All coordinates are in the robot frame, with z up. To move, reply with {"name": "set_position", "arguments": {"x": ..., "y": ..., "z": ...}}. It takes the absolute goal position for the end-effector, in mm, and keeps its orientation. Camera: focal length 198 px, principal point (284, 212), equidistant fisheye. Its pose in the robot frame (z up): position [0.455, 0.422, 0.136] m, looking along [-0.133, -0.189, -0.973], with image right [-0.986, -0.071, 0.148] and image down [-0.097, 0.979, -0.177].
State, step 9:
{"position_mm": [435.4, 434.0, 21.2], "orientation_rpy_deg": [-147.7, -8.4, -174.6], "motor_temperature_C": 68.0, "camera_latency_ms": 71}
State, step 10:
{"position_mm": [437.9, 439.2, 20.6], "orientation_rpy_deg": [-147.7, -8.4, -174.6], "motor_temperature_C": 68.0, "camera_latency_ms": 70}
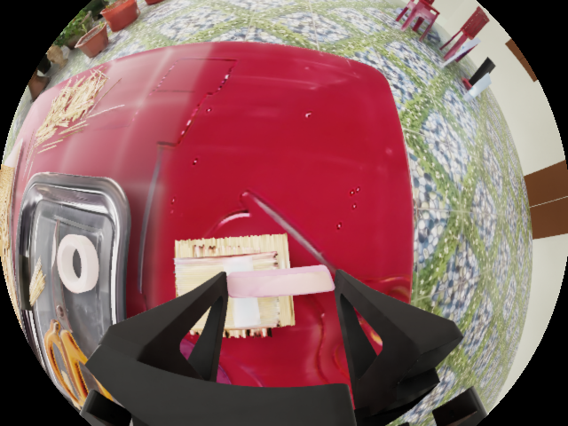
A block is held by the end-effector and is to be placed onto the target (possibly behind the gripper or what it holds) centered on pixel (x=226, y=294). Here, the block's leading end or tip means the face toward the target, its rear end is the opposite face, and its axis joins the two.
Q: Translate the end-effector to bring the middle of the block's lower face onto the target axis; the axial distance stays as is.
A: {"name": "set_position", "arguments": {"x": 471.3, "y": 452.8, "z": 20.6}}
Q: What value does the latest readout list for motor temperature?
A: 68.0 C
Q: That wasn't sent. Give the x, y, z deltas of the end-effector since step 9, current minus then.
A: [2.5, 5.2, -0.6]
